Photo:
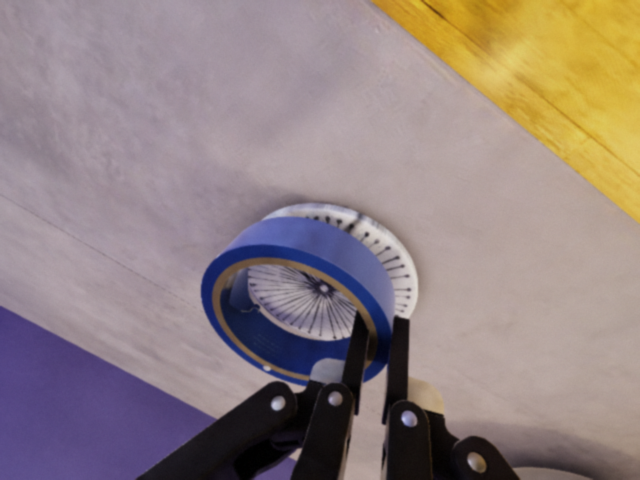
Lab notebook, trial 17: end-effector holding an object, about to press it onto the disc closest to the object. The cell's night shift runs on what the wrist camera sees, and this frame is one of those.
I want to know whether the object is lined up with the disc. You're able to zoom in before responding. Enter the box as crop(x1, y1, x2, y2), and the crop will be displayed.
crop(70, 50, 460, 440)
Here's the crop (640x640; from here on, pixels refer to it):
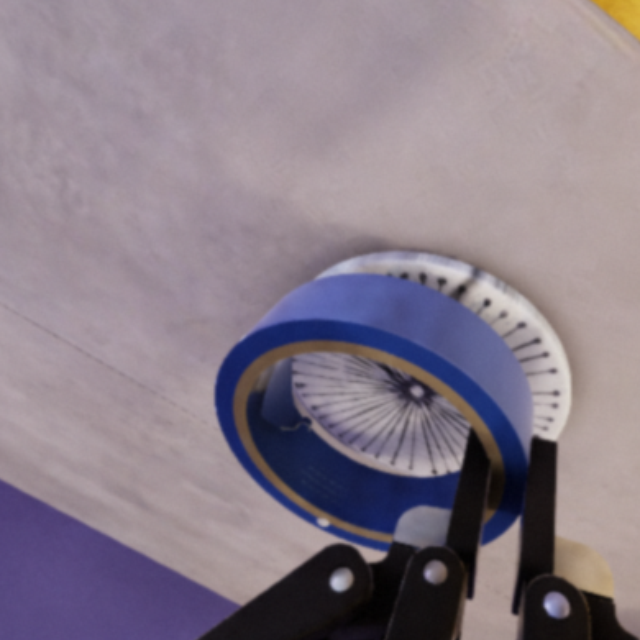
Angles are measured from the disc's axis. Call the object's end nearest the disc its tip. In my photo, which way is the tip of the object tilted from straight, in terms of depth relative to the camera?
Away from the camera
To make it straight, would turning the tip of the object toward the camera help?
Yes
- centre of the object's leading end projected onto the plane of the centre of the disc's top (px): [395, 377]
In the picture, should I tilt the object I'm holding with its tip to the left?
Yes
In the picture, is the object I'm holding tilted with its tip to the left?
No
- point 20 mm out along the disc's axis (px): [400, 434]
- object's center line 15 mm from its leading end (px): [371, 433]
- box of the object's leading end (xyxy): [258, 272, 534, 495]
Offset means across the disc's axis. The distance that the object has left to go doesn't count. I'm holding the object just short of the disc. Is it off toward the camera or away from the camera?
It's off toward the camera.
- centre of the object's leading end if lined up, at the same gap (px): [407, 413]
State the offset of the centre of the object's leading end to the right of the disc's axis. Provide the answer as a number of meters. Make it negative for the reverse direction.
-0.0081
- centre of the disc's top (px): [415, 390]
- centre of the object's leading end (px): [386, 400]
